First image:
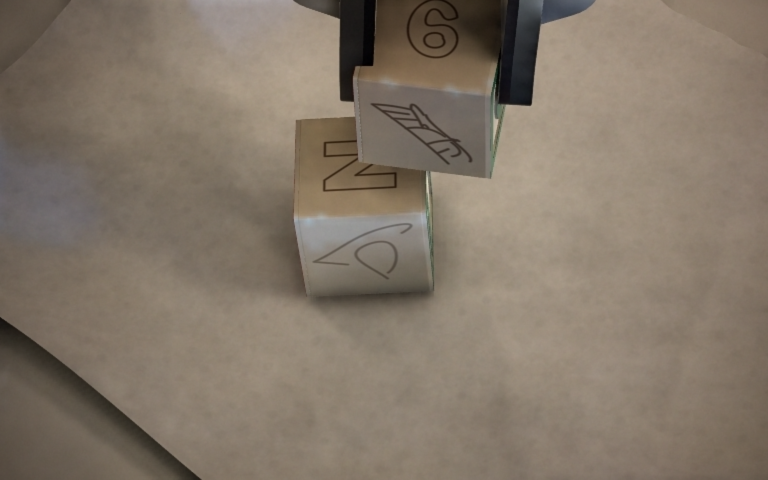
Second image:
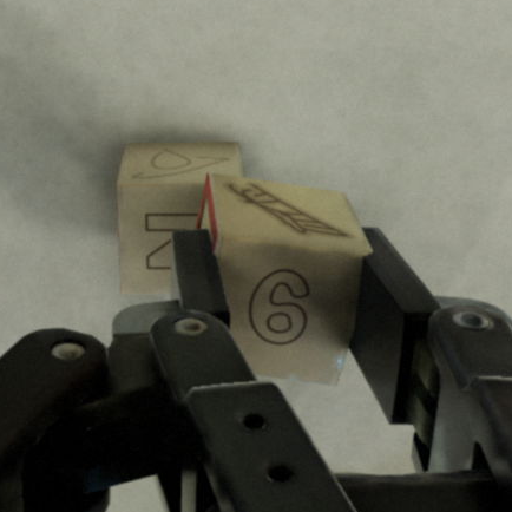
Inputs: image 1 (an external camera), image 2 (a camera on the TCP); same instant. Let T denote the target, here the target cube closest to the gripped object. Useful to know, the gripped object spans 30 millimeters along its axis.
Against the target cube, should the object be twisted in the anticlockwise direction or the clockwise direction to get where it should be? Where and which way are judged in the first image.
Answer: anticlockwise
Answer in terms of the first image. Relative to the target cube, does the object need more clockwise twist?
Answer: No.
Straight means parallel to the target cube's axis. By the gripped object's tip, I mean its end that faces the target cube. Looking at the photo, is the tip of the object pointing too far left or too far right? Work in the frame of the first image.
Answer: It's pointing too far left.
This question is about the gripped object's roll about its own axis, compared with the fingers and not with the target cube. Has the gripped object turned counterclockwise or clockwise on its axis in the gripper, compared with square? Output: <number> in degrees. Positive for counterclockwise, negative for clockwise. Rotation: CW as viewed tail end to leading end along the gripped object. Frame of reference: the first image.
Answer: -9.0
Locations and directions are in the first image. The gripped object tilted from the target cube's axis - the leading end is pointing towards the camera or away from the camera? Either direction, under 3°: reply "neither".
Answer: neither
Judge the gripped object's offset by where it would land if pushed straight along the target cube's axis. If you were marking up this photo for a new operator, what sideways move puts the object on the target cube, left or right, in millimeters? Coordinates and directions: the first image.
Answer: Left, 18.0 mm
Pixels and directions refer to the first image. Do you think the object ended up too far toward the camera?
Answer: No
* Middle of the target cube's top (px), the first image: (359, 164)
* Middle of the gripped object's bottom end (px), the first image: (435, 119)
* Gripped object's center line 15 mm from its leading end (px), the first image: (434, 77)
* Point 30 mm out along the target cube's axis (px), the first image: (348, 76)
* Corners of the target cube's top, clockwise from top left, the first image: (295, 117), (425, 111), (426, 213), (292, 219)
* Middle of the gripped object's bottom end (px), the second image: (260, 241)
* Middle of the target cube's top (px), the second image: (181, 241)
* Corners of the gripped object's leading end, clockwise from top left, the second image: (207, 170), (343, 191), (309, 307), (182, 288)
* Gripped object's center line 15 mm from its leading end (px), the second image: (269, 275)
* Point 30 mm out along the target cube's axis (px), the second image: (179, 306)
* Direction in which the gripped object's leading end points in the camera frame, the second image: [0.04, -0.42, 0.91]
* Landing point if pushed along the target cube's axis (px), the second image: (257, 224)
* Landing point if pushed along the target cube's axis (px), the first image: (438, 145)
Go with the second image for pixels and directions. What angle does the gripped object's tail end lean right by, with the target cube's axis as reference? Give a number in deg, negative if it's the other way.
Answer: 2.2
